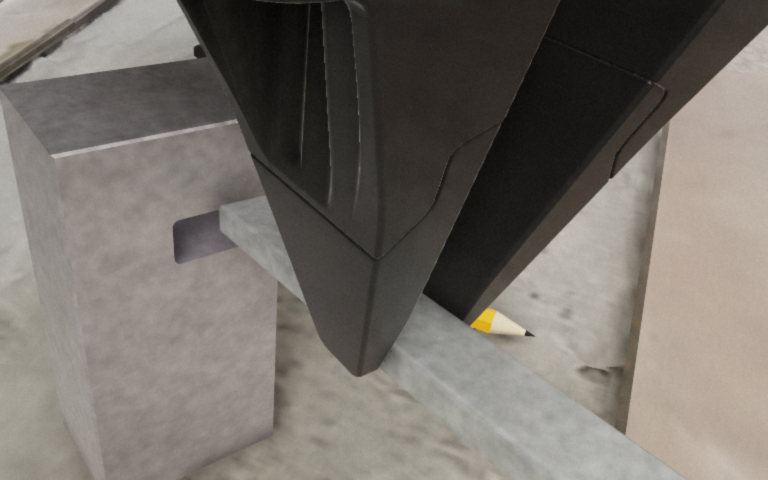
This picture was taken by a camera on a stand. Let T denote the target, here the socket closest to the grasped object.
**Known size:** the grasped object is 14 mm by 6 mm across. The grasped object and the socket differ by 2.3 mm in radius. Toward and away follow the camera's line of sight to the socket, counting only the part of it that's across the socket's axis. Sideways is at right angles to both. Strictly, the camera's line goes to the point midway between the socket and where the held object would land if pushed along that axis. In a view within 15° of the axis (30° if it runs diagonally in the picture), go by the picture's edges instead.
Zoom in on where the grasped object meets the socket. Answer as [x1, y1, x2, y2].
[130, 110, 320, 300]
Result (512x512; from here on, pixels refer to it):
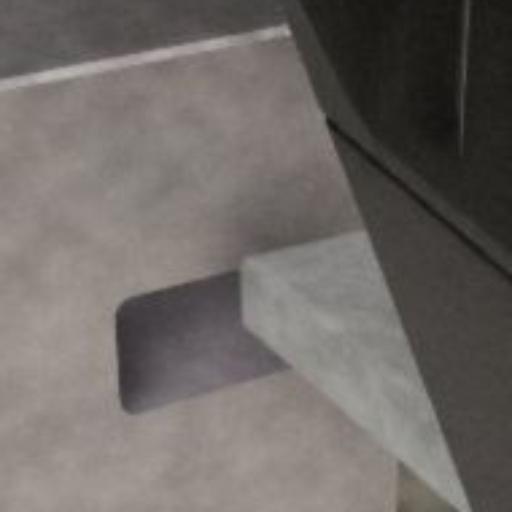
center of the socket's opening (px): (231, 329)
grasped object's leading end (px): (322, 271)
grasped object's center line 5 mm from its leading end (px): (355, 297)
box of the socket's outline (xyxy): [113, 242, 339, 419]
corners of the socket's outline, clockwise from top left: (113, 301), (339, 242), (338, 354), (121, 419)
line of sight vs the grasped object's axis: 37°
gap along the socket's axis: 5 mm
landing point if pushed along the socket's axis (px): (292, 243)
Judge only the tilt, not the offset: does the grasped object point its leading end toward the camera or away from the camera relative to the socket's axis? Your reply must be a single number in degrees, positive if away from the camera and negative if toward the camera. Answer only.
5
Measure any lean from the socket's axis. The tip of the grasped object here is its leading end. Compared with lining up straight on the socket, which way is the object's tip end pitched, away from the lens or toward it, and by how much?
Away from the lens, 5°
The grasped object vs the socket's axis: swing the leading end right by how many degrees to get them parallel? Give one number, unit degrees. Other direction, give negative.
4
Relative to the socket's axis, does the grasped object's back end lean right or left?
right
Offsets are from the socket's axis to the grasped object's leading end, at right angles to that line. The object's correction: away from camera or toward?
Away from the camera.
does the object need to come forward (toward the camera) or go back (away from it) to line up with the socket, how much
back, 2 mm
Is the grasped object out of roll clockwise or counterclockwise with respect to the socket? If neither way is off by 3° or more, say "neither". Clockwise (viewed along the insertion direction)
neither
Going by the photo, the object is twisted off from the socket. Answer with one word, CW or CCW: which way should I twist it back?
CCW
